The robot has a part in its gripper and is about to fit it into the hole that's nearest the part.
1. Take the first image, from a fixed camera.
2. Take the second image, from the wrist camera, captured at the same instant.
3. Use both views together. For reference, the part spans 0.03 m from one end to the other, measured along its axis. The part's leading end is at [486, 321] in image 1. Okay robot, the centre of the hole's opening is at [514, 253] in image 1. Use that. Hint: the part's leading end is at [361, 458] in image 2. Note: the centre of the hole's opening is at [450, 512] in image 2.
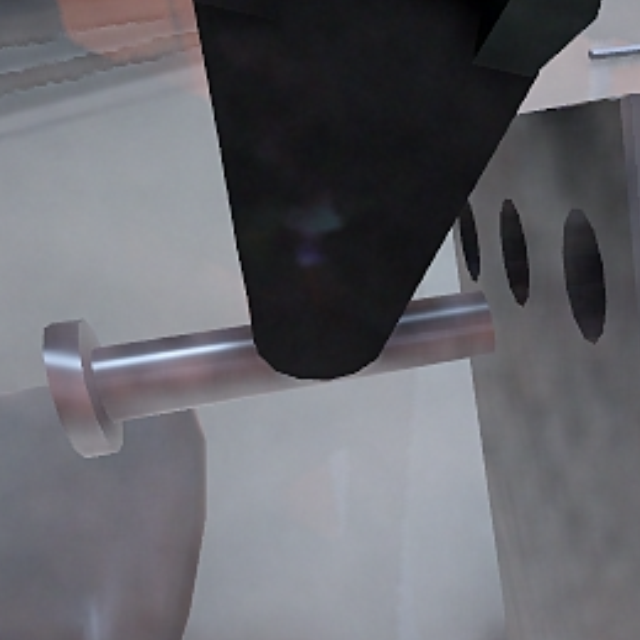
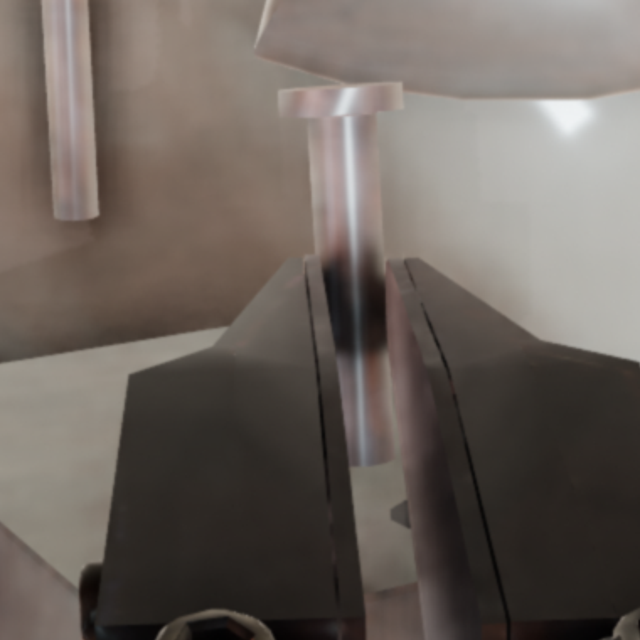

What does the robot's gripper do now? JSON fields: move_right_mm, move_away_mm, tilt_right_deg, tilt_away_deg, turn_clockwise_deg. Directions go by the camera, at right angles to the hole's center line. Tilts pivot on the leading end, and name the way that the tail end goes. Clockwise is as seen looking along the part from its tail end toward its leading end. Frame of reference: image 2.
{"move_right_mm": 7.0, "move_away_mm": -1.8, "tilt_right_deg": 0, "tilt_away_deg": -3, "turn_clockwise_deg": 0}
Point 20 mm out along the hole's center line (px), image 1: [269, 275]
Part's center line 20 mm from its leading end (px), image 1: [224, 365]
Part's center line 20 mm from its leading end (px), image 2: [347, 213]
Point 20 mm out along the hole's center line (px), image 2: [440, 267]
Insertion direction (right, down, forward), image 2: [0.07, 0.97, 0.21]
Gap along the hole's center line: 4 mm
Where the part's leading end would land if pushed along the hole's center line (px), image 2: [363, 507]
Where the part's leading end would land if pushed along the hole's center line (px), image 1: [535, 315]
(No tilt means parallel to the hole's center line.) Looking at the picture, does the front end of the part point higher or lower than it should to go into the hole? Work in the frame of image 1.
higher
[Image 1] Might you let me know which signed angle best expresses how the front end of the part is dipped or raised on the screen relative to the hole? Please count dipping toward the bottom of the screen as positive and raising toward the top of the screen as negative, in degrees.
-2°
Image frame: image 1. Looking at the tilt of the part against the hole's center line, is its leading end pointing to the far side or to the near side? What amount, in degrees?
1° to the near side
